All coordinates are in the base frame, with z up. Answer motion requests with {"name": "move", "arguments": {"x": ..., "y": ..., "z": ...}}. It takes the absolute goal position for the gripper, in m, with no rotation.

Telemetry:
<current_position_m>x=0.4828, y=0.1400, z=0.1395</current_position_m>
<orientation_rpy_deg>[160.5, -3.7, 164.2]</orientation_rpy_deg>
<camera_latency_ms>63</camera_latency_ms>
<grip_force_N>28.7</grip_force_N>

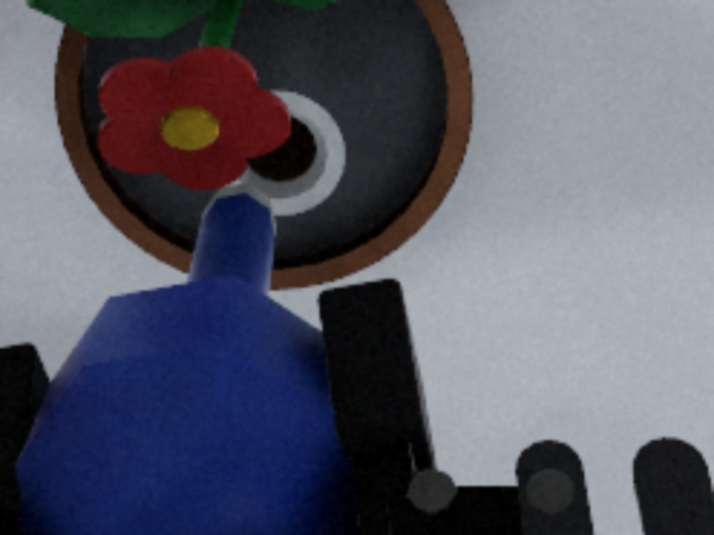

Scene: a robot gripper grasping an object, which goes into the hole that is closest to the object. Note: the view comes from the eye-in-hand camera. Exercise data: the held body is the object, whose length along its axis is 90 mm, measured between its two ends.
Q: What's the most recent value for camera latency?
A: 63 ms
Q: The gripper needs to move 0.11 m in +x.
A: {"name": "move", "arguments": {"x": 0.5928, "y": 0.1400, "z": 0.1395}}
